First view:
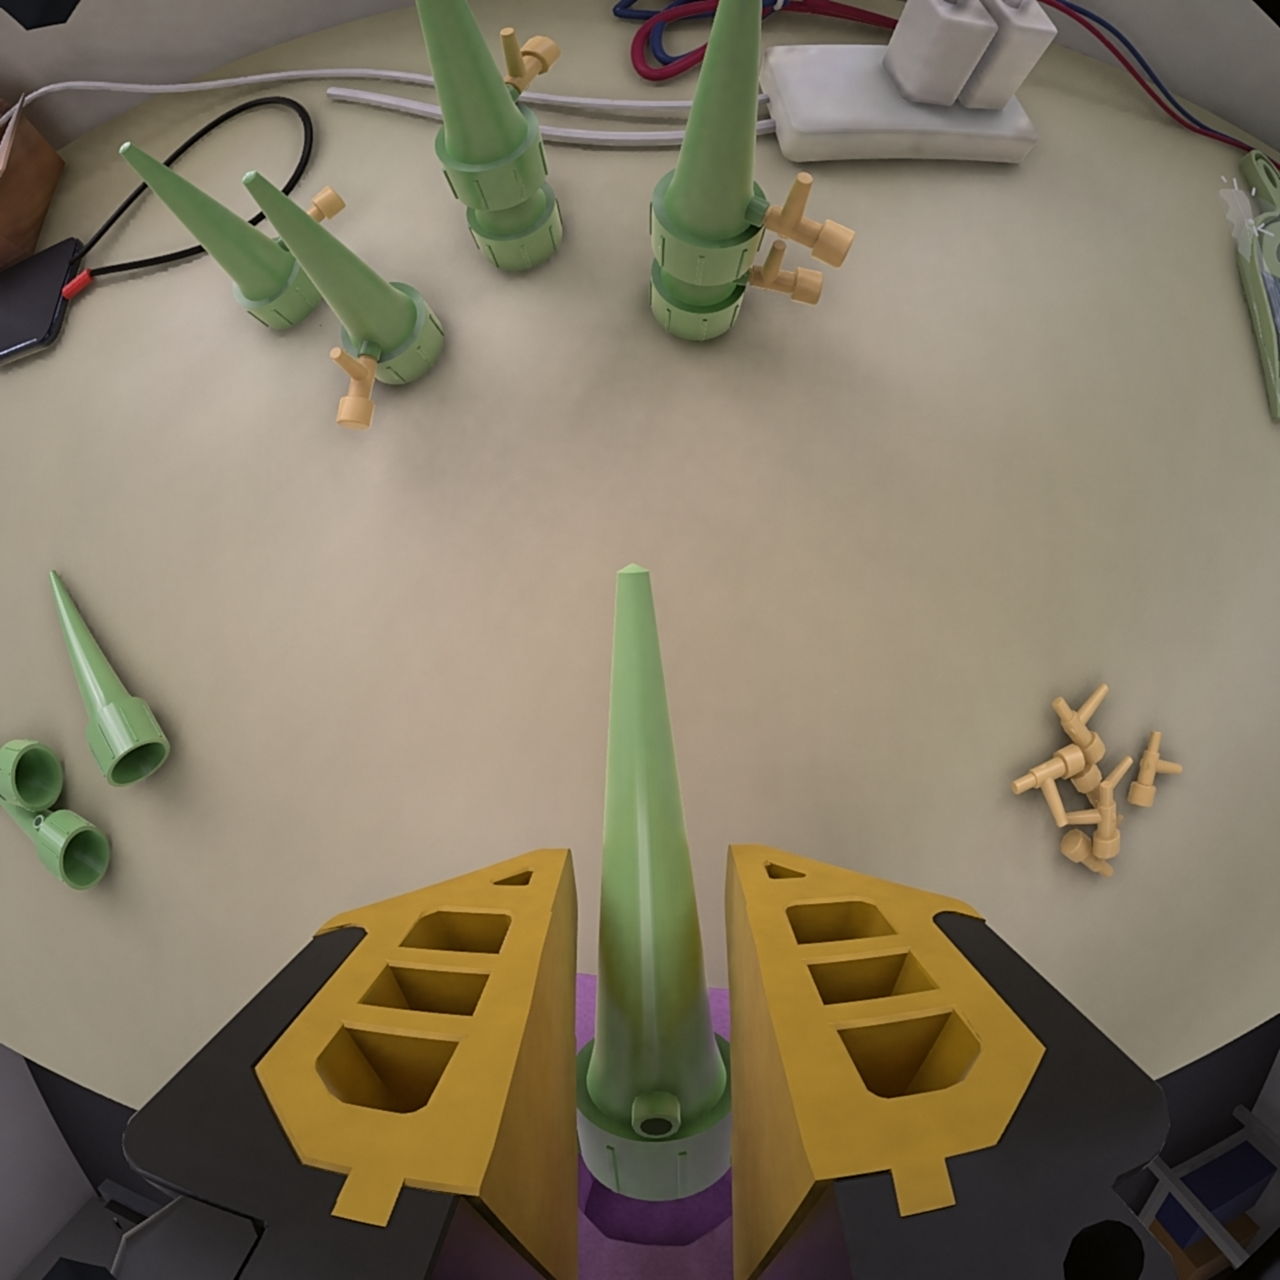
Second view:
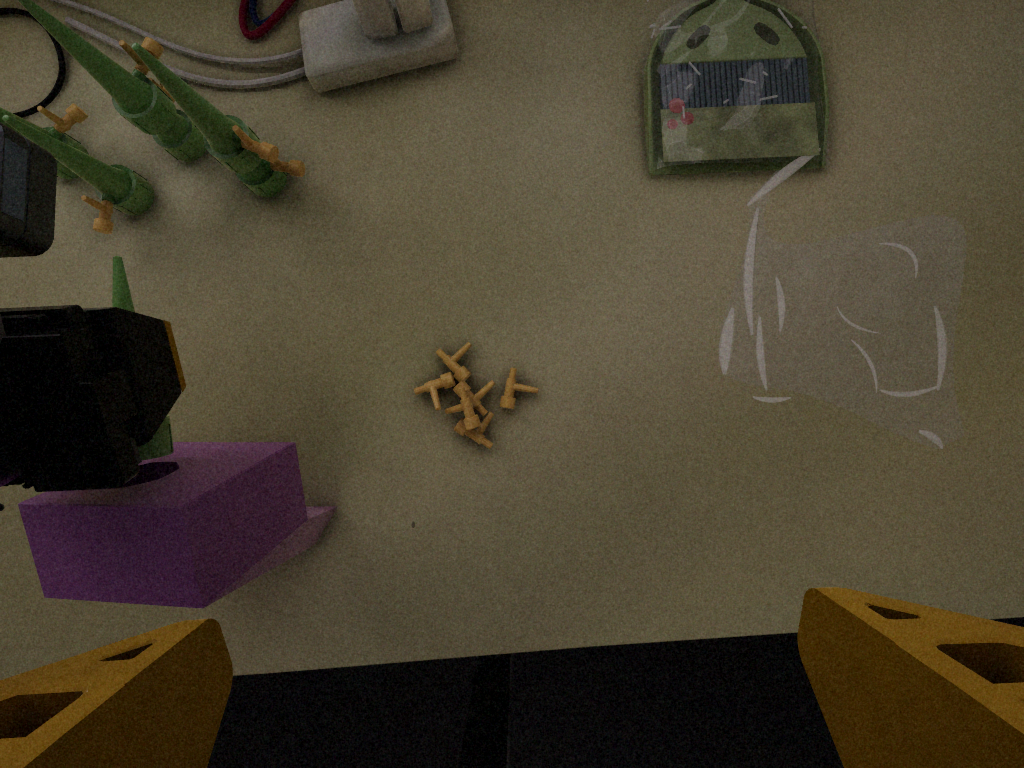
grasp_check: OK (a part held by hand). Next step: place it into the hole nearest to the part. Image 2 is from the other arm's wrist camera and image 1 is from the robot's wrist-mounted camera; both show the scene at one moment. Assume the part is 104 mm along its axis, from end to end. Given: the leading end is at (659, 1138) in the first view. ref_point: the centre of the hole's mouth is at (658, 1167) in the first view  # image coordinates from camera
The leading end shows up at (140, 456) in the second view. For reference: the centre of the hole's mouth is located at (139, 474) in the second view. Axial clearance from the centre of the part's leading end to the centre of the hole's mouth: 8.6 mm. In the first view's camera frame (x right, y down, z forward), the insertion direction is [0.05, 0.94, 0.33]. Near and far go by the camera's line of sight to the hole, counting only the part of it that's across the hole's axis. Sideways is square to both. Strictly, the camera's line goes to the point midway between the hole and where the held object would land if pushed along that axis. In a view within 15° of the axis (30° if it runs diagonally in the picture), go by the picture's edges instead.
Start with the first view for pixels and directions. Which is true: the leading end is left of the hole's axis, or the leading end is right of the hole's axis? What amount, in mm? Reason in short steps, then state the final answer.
Leading end at (659, 1138), hole at (658, 1167)
Gap along the axis ≈ 8.6 mm
Pushed straight in, it lands at (660, 1155)
Its miss has a component of 2.7 px right
Scale that way ≈ 5.14 px/mm
Offset = 2.7 / 5.14 = 0.5 mm
So: right, 0.5 mm
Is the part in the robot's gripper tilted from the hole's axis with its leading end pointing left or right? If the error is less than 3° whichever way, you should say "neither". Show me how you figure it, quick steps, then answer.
Leading end at (659, 1138)
50 mm back along its center line: (651, 944)
If it were straight, that would be at (649, 978)
The difference has a component of 3.9 px right
At about 7.16 px/mm, that's 3.9 / 7.16 = 0.5 mm
Its rear end leans asin(0.5 / 50) = 1° that way, so its leading end points left
So: neither
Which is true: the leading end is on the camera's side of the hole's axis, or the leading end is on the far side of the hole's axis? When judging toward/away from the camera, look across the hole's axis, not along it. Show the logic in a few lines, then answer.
The first view: leading end at (659, 1138), hole at (658, 1167)
The second view: leading end at (140, 456), hole at (139, 474)
Let g be the gap along the axis, d the offset away from the first view's camera, and s the offset to the right in the first view
s ≈ 0.5 mm
In the first view it looks 5.9 mm out along the axis: 0.41 g + 0.91 d = 5.9
In the second view it looks 8.7 mm out along the axis: 0.96 g + 0.22 d - 0.16 s = 8.7
Solving: g = 8.5 mm, d = 2.6 mm
So: far side
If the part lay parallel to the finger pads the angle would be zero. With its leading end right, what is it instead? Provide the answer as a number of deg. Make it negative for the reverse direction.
1
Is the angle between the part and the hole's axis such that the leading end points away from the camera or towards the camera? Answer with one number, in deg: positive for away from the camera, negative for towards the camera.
-8
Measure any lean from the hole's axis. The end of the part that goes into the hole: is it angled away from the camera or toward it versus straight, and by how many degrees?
Toward the camera, 8°
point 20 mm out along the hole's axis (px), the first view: (655, 1123)
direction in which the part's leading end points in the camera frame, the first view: [0.04, 0.98, 0.19]
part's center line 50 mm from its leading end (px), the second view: (129, 361)
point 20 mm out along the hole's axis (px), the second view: (131, 437)
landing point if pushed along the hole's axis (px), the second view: (144, 472)
